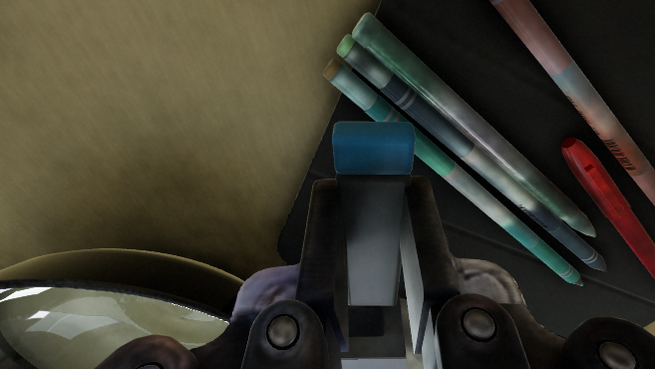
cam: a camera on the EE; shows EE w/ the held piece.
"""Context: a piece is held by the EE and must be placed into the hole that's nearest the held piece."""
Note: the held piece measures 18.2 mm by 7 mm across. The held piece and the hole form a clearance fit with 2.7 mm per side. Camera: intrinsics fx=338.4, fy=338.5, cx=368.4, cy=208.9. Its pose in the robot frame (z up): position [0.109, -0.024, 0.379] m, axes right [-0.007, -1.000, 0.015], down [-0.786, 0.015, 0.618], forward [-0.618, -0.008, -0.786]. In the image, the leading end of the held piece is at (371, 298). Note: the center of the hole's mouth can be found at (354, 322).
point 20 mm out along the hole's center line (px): (352, 288)
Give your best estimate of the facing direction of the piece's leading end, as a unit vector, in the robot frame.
[-0.99, 0.01, -0.12]
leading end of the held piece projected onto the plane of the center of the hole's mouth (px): (371, 317)
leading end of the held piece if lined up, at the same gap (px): (353, 303)
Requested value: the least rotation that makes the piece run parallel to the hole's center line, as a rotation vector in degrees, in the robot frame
[0, 7, 0]
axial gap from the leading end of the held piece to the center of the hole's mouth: 11.9 mm
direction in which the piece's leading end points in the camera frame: [0.00, 0.71, 0.71]
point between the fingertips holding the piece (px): (372, 203)
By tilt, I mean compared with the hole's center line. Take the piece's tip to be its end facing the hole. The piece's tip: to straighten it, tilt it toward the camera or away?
Toward, by 6.8°.
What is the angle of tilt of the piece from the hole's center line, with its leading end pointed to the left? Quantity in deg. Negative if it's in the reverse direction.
0.2
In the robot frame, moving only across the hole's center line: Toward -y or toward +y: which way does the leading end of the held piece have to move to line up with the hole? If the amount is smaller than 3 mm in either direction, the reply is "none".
+y
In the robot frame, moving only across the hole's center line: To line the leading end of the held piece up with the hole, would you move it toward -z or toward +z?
+z
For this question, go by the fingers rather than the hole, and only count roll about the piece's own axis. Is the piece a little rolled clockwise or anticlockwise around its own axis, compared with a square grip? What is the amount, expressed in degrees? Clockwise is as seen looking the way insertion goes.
clockwise, 1.9°
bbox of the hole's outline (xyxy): [322, 308, 386, 337]
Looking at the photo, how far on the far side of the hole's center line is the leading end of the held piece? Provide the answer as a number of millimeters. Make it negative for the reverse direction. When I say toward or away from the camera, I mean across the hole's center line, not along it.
1.6
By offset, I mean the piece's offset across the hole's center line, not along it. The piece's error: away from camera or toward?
Away from the camera.
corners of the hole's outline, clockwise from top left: (325, 309), (384, 308), (386, 336), (322, 337)
